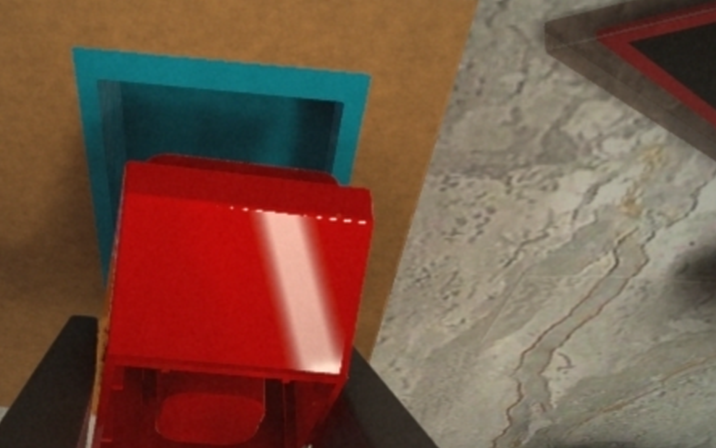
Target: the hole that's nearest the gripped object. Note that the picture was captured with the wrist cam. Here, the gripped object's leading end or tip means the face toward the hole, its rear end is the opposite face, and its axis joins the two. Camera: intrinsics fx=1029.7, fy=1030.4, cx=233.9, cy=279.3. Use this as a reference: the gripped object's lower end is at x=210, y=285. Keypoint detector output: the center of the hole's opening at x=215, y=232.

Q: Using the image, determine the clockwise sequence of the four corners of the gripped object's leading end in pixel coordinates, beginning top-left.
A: x=145, y=148, x=345, y=171, x=256, y=383, x=107, y=371

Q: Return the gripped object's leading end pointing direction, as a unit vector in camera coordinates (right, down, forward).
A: [-0.01, -0.82, 0.57]

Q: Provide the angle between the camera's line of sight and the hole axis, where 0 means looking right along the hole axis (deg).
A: 54.8

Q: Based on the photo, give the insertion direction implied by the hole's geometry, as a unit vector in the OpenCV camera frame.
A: [0.09, -0.84, 0.54]

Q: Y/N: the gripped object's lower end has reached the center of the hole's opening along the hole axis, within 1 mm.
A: No

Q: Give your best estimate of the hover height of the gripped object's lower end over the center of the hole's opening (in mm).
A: 10

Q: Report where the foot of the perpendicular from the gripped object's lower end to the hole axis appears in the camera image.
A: x=209, y=284

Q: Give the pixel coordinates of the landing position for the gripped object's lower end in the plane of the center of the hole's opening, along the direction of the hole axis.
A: x=216, y=233

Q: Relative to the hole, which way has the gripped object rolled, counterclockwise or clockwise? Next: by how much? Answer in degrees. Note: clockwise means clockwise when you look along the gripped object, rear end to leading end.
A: 8.6° clockwise

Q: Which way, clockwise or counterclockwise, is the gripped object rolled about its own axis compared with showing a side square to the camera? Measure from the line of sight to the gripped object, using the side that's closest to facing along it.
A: Clockwise

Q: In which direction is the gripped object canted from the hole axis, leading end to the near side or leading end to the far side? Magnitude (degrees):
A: 2.5° to the far side

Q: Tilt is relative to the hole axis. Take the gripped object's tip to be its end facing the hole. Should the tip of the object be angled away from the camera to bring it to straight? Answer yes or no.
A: no
